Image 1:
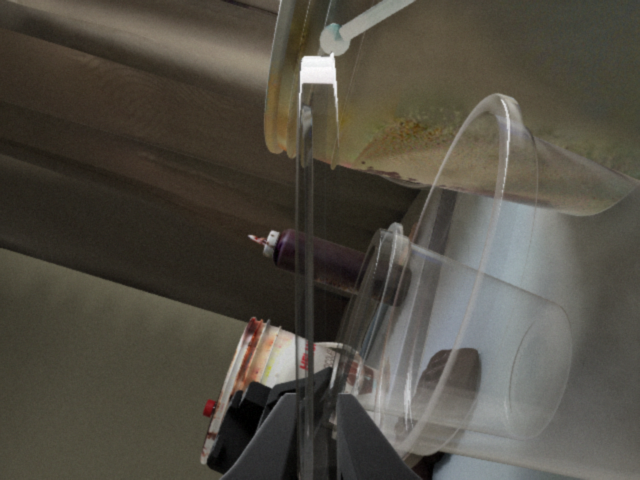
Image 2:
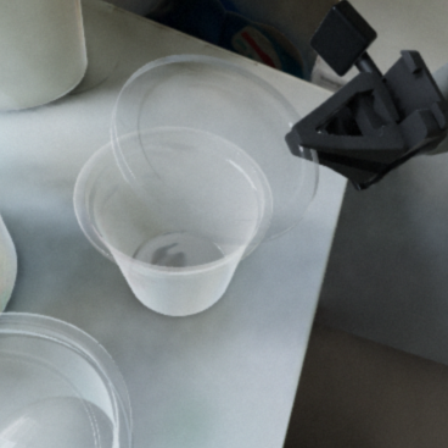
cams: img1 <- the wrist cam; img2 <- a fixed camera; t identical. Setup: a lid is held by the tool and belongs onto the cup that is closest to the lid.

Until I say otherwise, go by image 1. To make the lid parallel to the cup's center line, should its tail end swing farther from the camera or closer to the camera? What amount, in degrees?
Farther, 0.6°
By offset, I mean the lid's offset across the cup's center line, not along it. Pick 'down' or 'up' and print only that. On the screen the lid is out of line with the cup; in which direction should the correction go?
up
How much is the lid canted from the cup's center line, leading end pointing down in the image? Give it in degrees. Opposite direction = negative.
-17.0
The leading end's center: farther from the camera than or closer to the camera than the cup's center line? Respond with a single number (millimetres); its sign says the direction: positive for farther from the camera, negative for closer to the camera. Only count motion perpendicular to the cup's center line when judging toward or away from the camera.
-25.8
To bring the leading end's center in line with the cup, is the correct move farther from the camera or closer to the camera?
Farther
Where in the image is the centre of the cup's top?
[428, 276]
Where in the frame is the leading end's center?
[330, 291]
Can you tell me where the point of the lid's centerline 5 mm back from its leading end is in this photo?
[312, 291]
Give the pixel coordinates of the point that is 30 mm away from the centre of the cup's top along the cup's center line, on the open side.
[339, 249]
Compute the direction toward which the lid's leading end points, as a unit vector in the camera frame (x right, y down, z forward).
[1.00, 0.00, 0.01]
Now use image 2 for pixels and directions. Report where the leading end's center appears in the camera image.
[226, 147]
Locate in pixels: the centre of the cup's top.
[180, 191]
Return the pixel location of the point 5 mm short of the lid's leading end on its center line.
[229, 143]
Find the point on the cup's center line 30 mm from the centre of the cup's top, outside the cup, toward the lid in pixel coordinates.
[180, 157]
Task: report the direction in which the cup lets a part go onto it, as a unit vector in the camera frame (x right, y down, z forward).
[-0.25, 0.53, 0.81]
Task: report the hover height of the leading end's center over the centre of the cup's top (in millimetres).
29.6 mm
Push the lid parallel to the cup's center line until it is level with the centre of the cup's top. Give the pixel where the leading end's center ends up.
[222, 180]
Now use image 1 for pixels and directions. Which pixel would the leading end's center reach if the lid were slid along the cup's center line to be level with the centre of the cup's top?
[433, 322]
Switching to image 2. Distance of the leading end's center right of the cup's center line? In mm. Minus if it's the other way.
25.9
